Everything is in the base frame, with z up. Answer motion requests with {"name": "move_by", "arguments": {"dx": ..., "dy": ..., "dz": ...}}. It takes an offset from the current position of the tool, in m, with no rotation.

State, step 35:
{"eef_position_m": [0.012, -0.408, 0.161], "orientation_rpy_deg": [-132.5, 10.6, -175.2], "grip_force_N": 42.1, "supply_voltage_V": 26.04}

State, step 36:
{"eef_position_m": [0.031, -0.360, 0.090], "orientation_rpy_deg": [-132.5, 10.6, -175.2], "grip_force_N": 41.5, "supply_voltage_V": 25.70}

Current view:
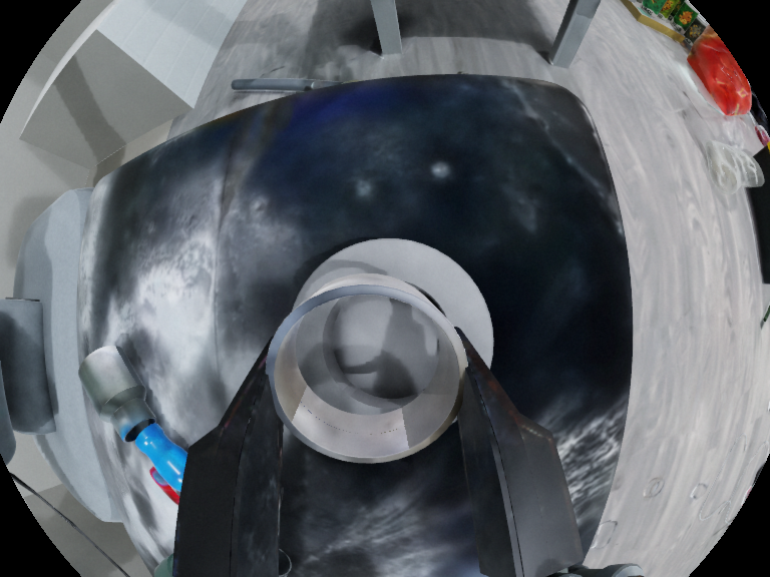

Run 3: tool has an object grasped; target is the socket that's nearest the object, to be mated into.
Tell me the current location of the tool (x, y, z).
[0.031, -0.360, 0.090]
